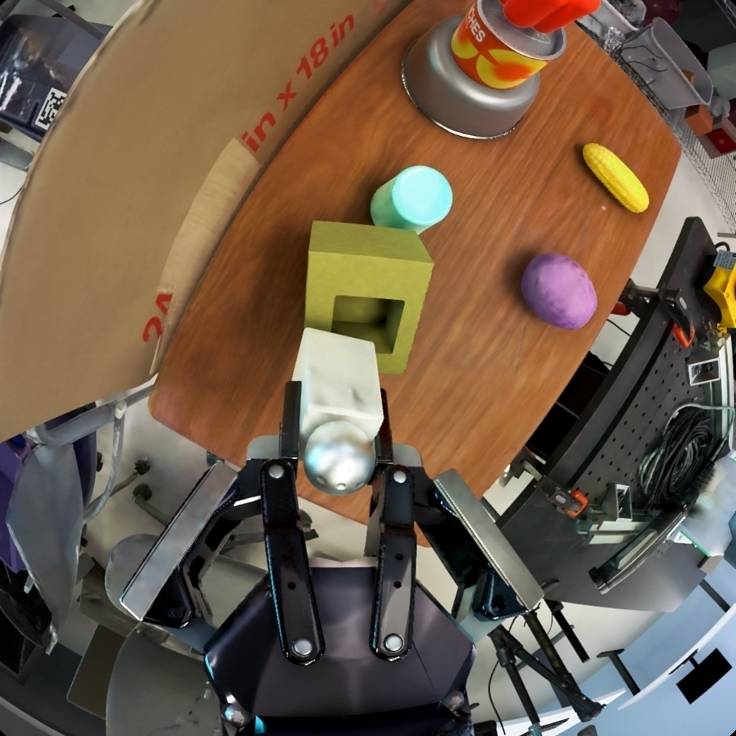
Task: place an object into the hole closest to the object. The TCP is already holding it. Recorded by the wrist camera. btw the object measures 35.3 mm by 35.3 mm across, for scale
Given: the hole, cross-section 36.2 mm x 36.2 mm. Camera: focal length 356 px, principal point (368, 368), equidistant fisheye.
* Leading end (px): (331, 364)
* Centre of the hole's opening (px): (365, 326)
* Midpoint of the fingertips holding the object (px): (333, 396)
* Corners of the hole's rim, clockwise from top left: (334, 294), (405, 300), (392, 354), (329, 350)
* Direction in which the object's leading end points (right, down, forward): [-0.12, -0.52, 0.85]
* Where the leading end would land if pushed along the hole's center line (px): (330, 341)

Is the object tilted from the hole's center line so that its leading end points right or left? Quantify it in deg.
Left, 2°

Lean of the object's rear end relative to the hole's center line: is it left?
No

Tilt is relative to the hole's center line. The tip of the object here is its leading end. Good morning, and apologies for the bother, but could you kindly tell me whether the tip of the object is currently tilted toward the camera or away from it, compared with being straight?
Away

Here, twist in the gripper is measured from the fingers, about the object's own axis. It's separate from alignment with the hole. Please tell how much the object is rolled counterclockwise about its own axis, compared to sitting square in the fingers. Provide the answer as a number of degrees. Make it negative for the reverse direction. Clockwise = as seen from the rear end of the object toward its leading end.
-9

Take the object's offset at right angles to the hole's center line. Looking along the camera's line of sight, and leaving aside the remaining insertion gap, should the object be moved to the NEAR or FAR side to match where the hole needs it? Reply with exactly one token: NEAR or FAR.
NEAR

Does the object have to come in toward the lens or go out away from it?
in

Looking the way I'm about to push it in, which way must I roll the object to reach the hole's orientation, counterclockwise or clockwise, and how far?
Counterclockwise, 11°.

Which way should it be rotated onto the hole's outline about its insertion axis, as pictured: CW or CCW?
CCW
